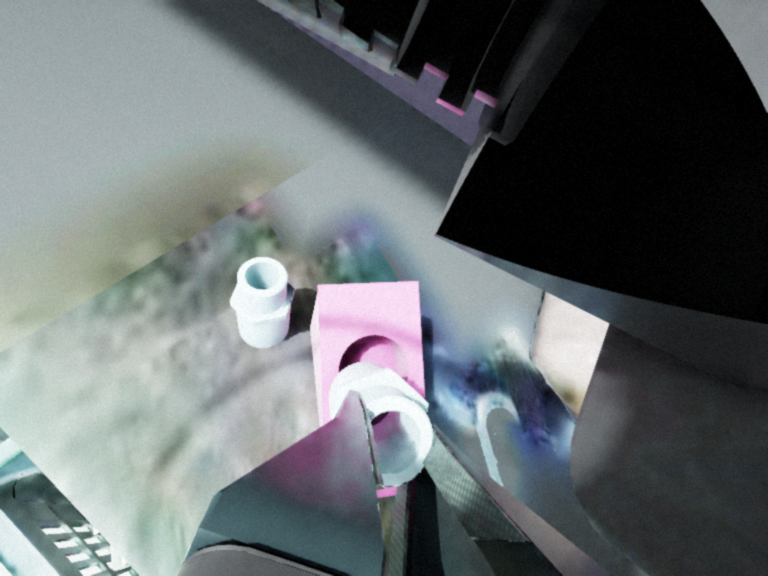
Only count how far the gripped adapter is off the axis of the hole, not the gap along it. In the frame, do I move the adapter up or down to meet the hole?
up
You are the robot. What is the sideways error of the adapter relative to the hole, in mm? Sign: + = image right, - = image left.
-4.8 mm
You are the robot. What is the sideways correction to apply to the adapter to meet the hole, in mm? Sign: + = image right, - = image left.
+4.8 mm
